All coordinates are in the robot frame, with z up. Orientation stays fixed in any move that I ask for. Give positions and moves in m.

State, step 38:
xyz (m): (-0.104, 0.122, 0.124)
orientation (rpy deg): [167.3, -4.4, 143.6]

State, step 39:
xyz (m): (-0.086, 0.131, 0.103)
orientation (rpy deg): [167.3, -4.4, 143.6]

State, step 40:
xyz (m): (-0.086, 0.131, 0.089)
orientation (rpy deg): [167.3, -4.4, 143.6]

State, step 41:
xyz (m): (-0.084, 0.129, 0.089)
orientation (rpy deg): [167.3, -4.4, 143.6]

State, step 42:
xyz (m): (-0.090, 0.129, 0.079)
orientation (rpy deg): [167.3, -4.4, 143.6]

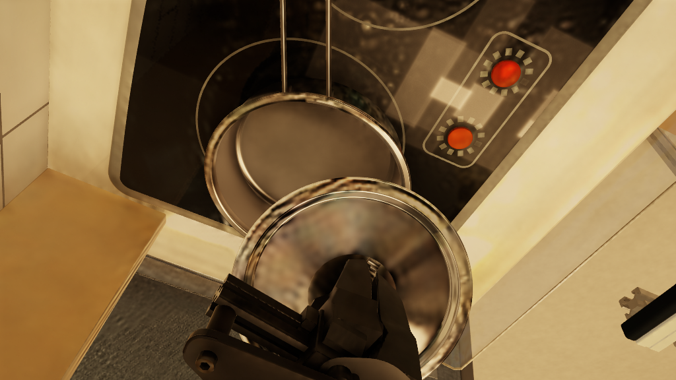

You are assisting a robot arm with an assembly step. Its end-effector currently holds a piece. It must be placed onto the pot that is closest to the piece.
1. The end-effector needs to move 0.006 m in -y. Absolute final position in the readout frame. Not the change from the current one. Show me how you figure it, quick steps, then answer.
Now at (-0.090, 0.129, 0.079)
Move by (0.000, -0.006, 0.000)
x: -0.090 + 0.000 = -0.090
y: 0.129 - 0.006 = 0.123
z: 0.079 + 0.000 = 0.079
So: (-0.090, 0.123, 0.079)
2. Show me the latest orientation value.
[167.3, -4.4, 143.6]
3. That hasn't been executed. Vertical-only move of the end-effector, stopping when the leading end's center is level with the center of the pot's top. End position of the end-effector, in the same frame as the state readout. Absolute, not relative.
(-0.090, 0.129, 0.035)
